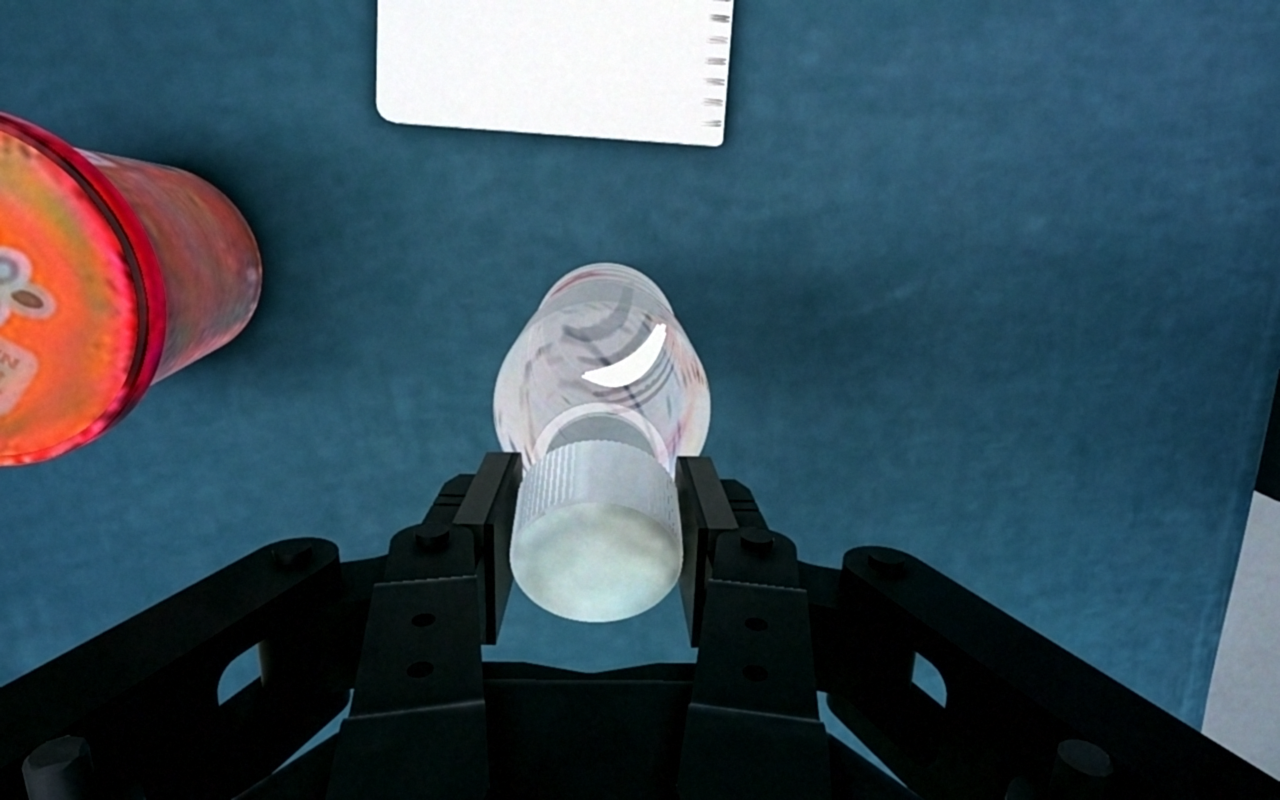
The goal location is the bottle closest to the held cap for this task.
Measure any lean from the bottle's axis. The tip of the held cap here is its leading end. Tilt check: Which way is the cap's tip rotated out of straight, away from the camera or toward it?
The tip is rotated 19° toward the camera.
